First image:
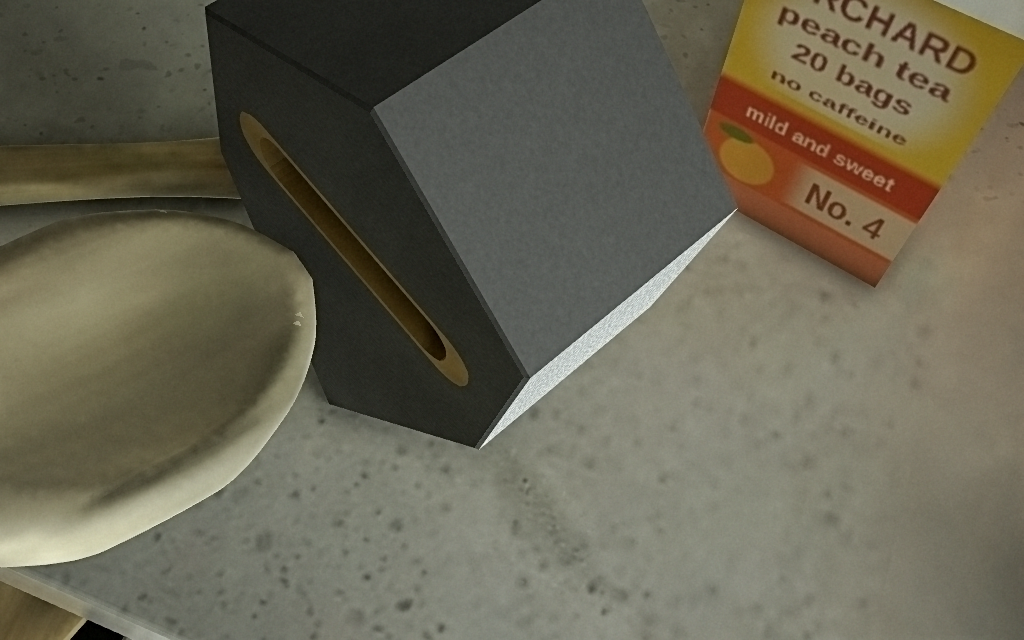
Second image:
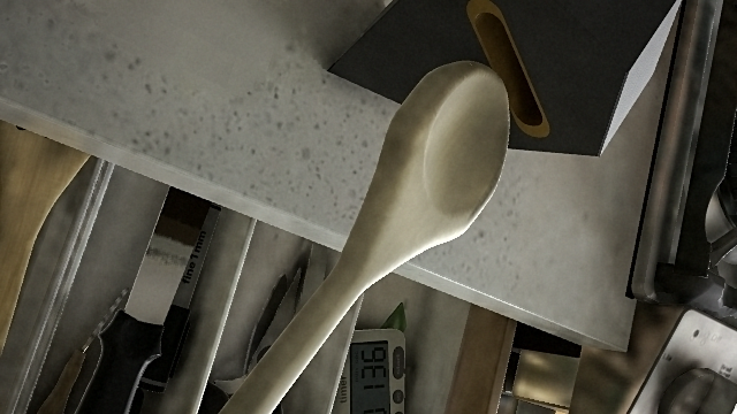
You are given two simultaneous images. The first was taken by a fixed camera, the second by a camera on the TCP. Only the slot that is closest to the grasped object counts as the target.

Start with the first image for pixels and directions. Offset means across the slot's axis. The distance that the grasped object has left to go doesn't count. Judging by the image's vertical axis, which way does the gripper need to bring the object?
Down
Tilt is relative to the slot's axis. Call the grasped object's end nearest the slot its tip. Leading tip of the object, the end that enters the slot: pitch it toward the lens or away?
Toward the lens
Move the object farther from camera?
Yes
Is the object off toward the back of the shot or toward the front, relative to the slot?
Toward the front
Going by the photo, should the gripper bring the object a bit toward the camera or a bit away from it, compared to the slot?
A bit away from the camera, 1.2 mm.
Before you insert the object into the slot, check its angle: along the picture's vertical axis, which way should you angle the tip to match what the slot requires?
Up
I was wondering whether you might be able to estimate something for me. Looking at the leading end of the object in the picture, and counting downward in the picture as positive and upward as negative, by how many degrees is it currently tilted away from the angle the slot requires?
+7°
